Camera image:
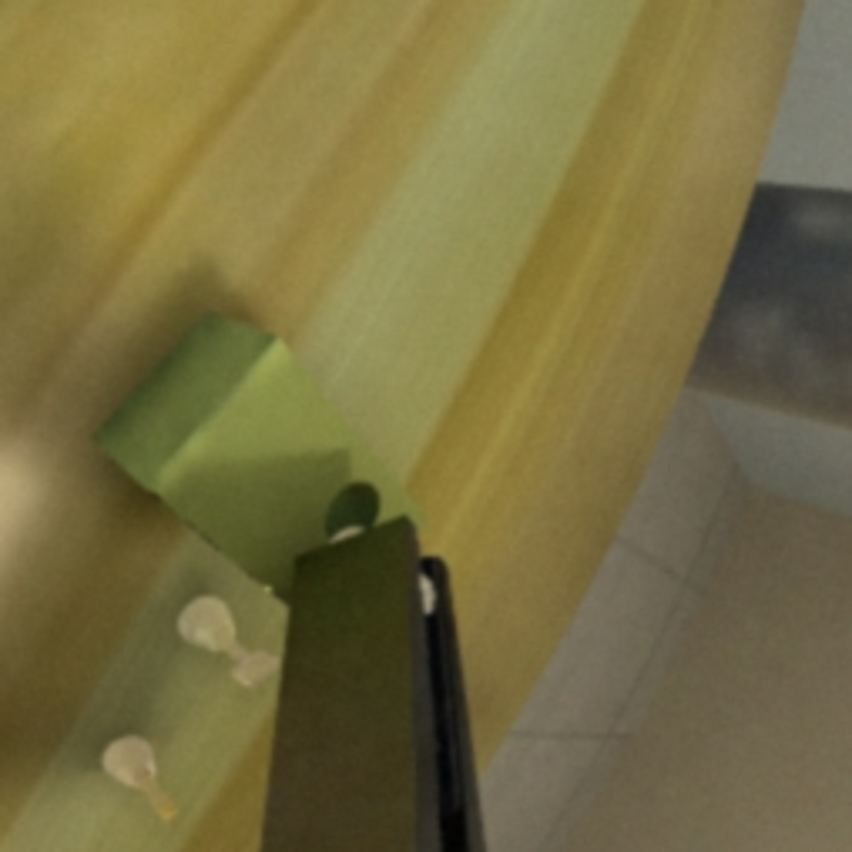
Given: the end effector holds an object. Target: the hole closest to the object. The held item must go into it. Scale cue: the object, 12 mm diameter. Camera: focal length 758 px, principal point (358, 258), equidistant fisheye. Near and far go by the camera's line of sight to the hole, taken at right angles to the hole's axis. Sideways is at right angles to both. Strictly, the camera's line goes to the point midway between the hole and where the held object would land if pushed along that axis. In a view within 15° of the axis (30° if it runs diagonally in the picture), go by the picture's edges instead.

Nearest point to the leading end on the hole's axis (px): (364, 520)
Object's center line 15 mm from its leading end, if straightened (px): (401, 587)
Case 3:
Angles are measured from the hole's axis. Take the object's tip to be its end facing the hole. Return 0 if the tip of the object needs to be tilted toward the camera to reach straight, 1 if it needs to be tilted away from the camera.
0
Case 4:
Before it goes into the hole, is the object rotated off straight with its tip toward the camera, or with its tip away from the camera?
It's rotated with its tip away from the camera.
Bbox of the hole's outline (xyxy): [325, 481, 380, 545]
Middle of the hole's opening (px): (353, 514)
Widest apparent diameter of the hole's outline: 70 px
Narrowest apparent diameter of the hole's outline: 48 px
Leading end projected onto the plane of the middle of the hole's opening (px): (338, 548)
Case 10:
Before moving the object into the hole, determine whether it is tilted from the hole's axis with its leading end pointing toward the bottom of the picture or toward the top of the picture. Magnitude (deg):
0 deg
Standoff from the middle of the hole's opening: 3.4 mm
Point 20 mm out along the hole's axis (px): (424, 553)
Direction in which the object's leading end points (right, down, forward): [-0.56, -0.04, 0.83]
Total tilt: 8 deg
